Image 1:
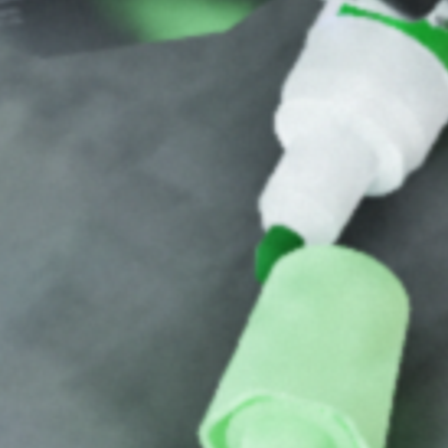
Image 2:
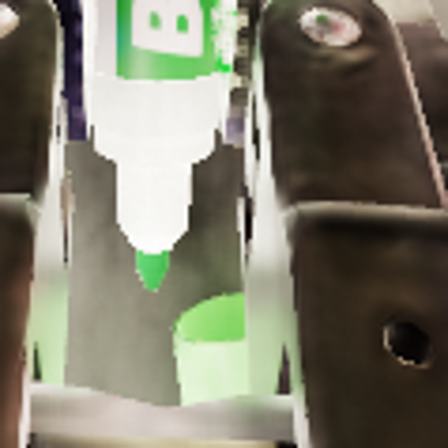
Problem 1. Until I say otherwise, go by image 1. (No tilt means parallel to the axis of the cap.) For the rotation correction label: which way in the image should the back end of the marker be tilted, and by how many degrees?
Left, 10°
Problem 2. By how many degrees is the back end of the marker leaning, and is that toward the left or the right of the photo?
10°, toward the right.
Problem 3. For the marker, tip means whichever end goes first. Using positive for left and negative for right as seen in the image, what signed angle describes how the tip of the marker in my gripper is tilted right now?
10°
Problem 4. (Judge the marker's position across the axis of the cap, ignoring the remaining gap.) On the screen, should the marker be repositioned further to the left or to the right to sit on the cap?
It should be repositioned further to the right.
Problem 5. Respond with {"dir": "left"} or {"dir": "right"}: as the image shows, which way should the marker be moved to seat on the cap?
{"dir": "right"}
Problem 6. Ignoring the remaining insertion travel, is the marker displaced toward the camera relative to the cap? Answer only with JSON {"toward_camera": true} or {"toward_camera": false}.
{"toward_camera": false}
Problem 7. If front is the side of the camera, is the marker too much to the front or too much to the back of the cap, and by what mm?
Too much to the back, 6 mm.
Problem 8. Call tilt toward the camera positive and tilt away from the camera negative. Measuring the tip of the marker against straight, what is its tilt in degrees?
-11°
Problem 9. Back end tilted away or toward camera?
toward
